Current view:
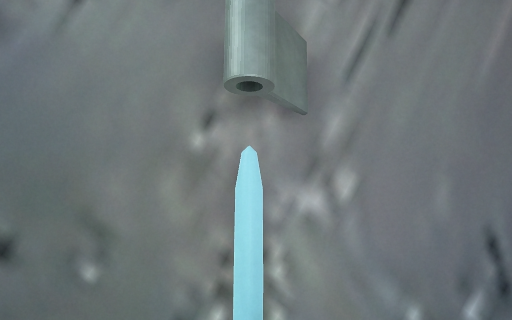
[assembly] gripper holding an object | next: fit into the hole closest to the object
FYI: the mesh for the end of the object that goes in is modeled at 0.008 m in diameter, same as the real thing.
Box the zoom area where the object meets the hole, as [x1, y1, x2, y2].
[130, 30, 370, 270]
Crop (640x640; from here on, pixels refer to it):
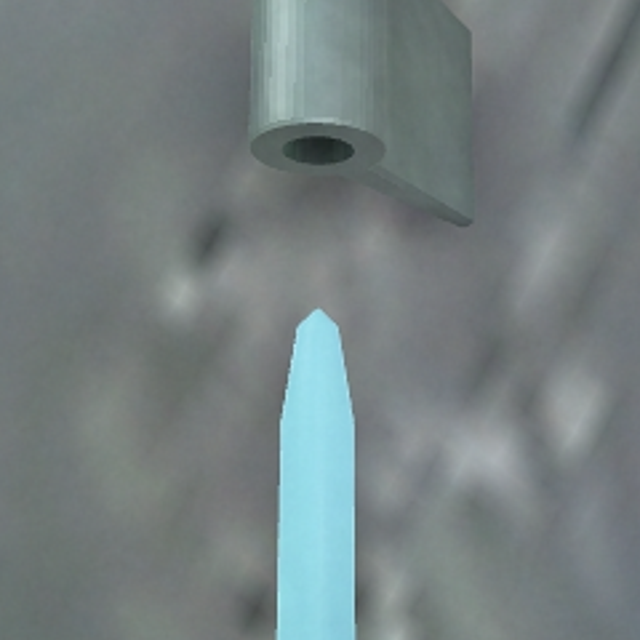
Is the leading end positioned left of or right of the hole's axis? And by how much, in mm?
0 mm
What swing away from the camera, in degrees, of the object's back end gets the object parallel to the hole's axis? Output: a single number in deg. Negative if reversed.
-5
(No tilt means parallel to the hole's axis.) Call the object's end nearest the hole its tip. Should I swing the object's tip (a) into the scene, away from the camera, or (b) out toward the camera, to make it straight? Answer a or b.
a
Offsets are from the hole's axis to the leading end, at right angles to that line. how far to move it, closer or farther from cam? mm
farther, 4 mm
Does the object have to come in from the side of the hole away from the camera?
No
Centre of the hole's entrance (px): [318, 151]
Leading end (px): [318, 307]
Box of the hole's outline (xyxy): [281, 136, 354, 164]
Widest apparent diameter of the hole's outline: 72 px
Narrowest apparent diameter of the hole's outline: 28 px
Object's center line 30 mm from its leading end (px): [316, 580]
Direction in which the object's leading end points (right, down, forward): [0.01, -1.00, 0.07]
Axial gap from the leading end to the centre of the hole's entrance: 20 mm
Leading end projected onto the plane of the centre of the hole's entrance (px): [320, 139]
